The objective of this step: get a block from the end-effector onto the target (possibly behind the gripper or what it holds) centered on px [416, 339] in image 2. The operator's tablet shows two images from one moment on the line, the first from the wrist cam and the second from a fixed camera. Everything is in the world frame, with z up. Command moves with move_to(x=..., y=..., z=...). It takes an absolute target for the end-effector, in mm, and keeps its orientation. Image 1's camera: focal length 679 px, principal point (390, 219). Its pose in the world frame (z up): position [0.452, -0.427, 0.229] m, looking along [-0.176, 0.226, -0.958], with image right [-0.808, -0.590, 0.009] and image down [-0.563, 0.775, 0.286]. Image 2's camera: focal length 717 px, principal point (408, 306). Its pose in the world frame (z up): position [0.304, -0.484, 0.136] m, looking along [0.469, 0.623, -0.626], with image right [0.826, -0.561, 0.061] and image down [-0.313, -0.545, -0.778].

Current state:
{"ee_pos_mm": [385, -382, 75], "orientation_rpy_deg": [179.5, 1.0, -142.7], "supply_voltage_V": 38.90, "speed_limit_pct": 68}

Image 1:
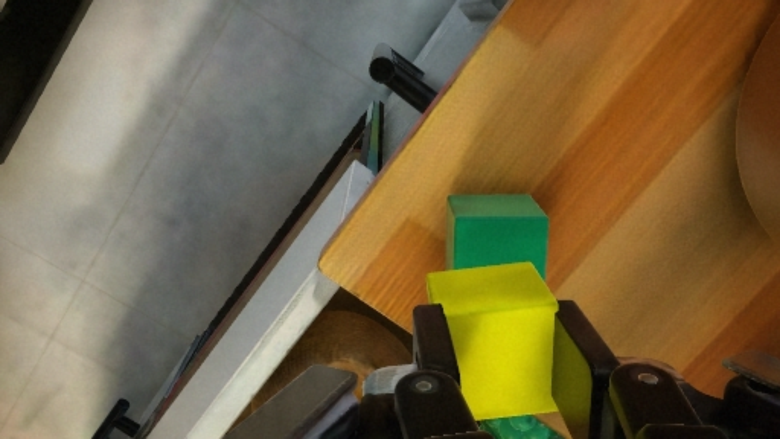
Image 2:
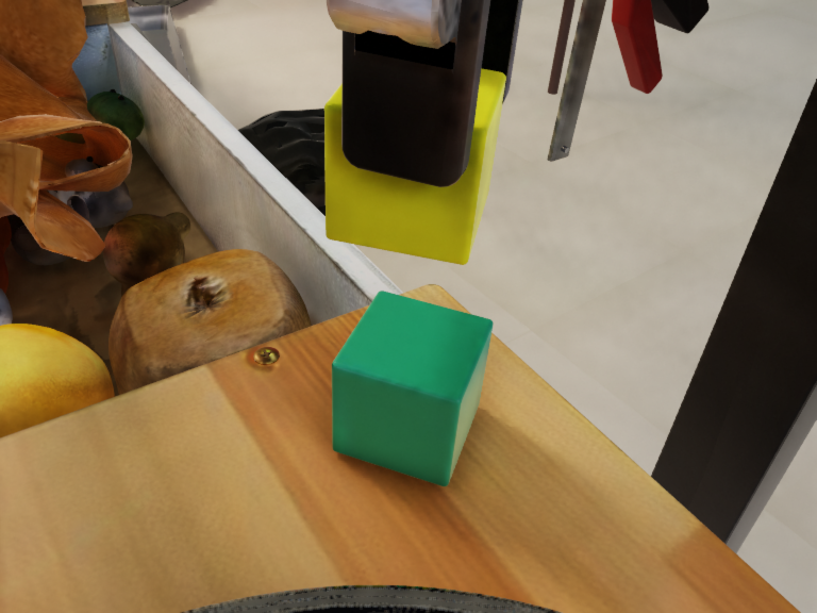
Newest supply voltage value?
38.90 V
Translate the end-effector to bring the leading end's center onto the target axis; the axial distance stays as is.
move_to(x=381, y=-392, z=75)
